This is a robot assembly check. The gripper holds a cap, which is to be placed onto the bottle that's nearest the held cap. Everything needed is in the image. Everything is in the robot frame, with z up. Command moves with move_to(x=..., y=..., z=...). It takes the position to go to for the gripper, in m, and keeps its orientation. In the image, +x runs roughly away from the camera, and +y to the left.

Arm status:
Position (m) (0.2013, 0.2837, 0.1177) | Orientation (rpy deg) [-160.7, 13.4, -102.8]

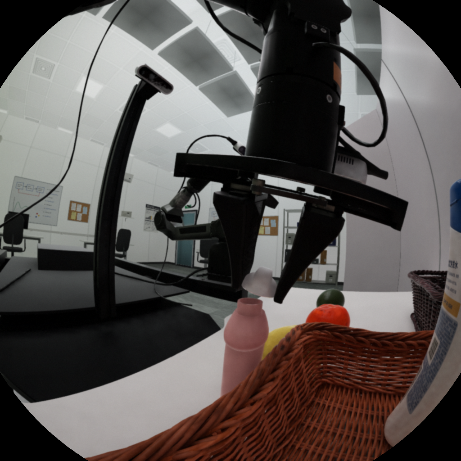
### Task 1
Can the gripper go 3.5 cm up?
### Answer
move_to(x=0.2013, y=0.2837, z=0.1527)
